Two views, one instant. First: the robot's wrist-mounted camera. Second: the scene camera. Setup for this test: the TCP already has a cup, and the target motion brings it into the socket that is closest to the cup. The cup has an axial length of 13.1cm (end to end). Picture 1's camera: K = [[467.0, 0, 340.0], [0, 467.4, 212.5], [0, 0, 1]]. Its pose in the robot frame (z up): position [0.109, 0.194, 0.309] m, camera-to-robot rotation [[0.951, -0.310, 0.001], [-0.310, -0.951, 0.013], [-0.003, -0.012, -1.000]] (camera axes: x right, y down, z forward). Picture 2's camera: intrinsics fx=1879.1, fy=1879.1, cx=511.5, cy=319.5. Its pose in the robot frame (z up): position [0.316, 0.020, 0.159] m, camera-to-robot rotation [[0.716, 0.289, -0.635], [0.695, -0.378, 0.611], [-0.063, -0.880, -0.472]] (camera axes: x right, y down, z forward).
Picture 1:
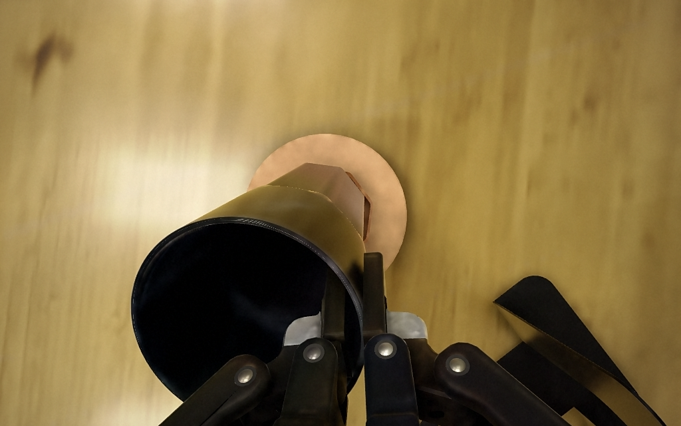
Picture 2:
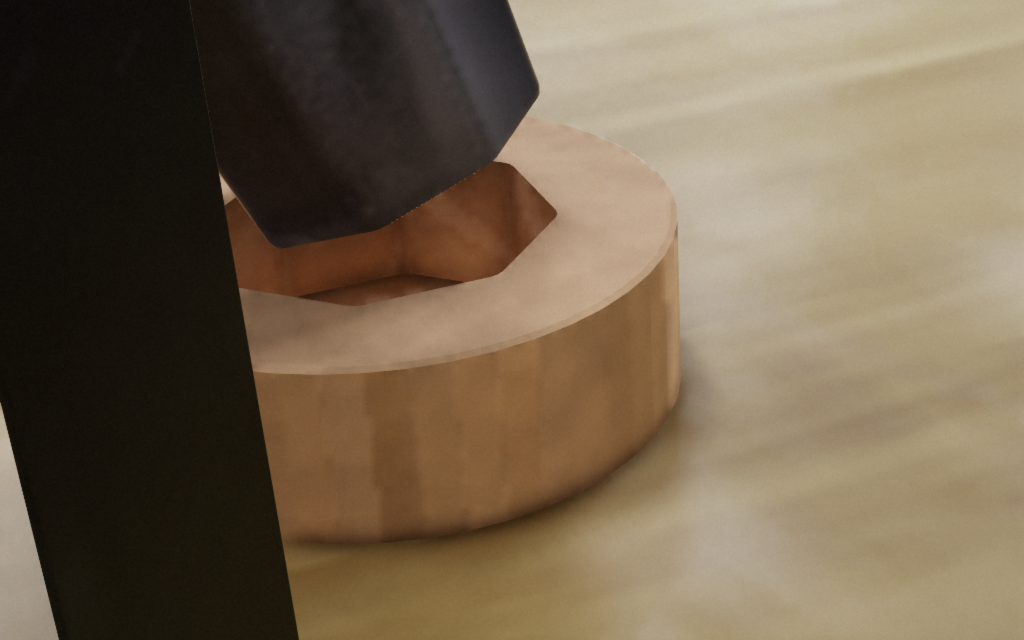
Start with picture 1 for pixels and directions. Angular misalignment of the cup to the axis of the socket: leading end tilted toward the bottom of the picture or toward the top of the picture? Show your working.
Leading end at (319, 206)
50 mm back along its center line: (300, 238)
If it were straight, that would be at (314, 203)
The difference has a component of 35.0 px toward the bottom of the picture
At about 2.11 px/mm, that's 35.0 / 2.11 = 16.6 mm
Its tail end leans asin(16.6 / 50) = 19° that way, so its leading end points toward the top of the picture
Answer: Up
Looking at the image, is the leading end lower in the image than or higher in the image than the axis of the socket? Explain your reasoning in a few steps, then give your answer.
Leading end at (319, 206), socket at (324, 215)
Gap along the axis ≈ 9.2 mm
Pushed straight in, it lands at (320, 206)
Its miss has a component of 9.1 px toward the top of the picture
Scale that way ≈ 1.67 px/mm
Offset = 9.1 / 1.67 = 5.4 mm
Answer: Higher
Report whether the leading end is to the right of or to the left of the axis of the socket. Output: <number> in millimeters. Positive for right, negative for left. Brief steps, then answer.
Leading end at (319, 206), socket at (324, 215)
Gap along the axis ≈ 9.2 mm
Pushed straight in, it lands at (320, 206)
Its miss has a component of 4.3 px left
Scale that way ≈ 1.67 px/mm
Offset = 4.3 / 1.67 = 2.6 mm
Answer: -2.6
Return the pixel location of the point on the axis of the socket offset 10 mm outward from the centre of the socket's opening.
(324, 215)
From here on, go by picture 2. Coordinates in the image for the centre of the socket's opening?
(375, 220)
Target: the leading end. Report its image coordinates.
(394, 156)
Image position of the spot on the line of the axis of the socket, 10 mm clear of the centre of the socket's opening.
(369, 164)
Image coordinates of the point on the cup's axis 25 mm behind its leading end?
(323, 25)
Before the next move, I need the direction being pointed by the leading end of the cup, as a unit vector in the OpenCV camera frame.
[0.42, 0.79, 0.46]
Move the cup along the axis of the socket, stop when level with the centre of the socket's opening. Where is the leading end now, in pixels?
(399, 207)
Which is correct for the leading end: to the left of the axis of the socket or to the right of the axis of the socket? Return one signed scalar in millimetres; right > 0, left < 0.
4.1
